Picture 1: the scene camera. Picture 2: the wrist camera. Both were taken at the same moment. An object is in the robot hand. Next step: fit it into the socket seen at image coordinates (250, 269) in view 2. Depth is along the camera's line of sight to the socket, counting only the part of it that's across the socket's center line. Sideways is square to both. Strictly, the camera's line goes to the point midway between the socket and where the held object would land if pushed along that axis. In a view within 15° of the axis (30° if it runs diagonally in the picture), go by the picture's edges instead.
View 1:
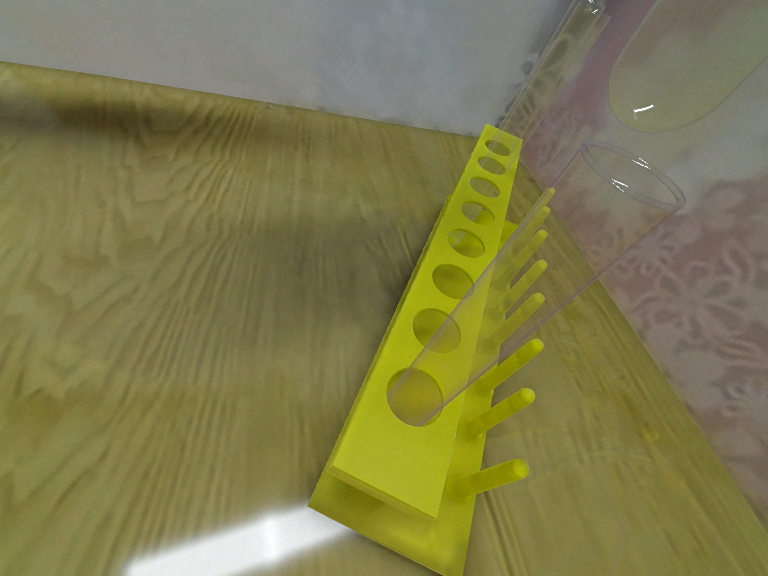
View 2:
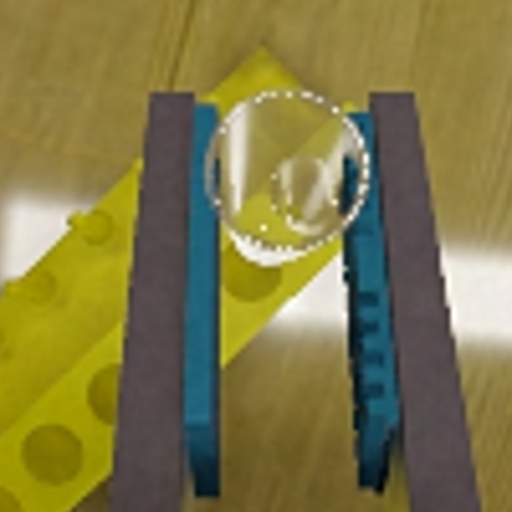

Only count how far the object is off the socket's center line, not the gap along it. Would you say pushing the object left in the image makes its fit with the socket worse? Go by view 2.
No
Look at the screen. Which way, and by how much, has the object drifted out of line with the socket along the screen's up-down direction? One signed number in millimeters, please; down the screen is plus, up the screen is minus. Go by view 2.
-10 mm
